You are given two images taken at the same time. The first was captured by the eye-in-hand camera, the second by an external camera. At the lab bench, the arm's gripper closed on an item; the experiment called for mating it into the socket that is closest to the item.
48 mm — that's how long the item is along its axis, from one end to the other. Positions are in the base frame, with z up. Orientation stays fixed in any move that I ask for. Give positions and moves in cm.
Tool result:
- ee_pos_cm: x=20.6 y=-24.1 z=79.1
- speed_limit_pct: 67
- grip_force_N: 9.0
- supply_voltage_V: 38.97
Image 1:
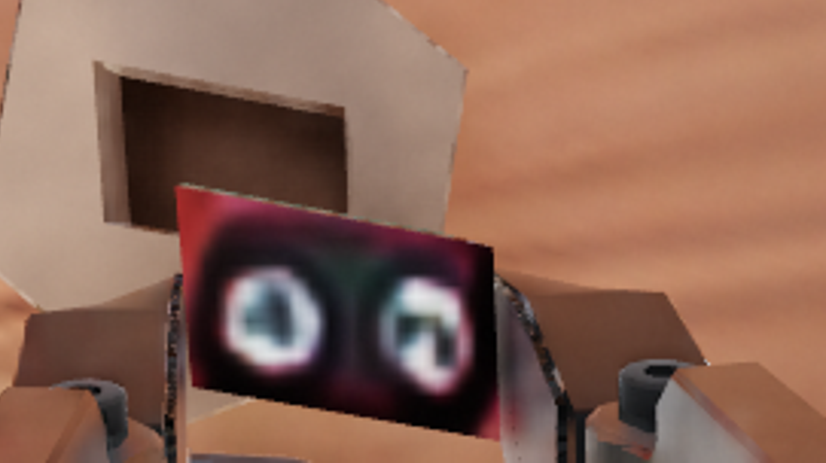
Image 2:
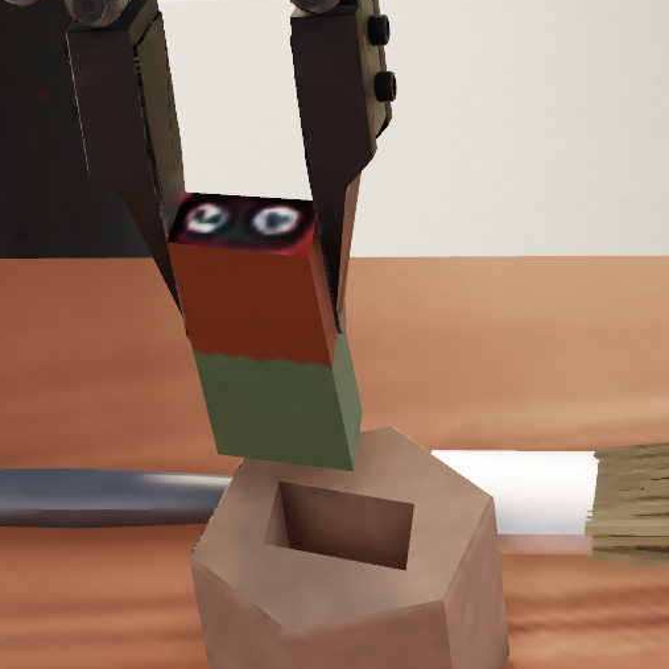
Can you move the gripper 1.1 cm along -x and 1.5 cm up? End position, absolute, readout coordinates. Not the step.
x=19.5 y=-24.1 z=80.6
